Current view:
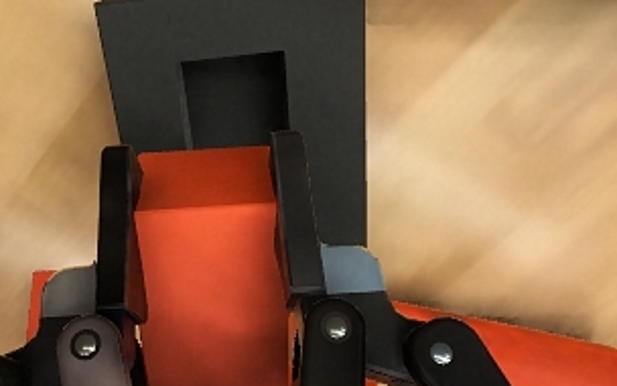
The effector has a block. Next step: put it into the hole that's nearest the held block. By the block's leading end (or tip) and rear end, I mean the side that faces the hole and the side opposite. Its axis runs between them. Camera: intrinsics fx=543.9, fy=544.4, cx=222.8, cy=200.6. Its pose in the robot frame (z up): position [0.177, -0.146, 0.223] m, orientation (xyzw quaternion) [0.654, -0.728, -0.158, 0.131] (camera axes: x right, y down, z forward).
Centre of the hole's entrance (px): [239, 162]
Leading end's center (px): [211, 262]
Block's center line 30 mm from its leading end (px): [214, 323]
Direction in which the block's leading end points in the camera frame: [-0.05, -0.43, 0.90]
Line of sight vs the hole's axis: 20°
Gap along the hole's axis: 39.1 mm
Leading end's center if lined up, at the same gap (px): [241, 207]
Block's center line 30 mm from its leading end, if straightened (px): [207, 320]
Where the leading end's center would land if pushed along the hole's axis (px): [215, 209]

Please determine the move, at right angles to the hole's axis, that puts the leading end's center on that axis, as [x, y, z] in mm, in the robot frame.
[17.6, -11.1, 0.0]

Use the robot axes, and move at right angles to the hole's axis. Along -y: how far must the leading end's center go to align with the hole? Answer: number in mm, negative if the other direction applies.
11.1

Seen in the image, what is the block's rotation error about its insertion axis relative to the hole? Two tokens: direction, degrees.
clockwise 4

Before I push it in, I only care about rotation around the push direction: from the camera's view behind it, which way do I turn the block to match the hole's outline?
Counterclockwise

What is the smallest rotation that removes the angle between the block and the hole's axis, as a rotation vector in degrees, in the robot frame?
[-3, 2, 0]

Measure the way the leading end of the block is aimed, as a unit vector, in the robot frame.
[0.04, 0.06, -1.00]

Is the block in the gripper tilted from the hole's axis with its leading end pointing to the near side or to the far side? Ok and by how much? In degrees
Near side, 2°

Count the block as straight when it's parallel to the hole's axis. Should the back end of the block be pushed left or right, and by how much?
Left, 4°

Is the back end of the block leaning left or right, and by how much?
Right, 4°

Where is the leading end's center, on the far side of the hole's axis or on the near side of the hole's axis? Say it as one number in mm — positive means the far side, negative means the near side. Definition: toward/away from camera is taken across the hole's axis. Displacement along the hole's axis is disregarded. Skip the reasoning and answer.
18.9

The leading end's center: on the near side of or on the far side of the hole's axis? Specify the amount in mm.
Far side, 18.9 mm
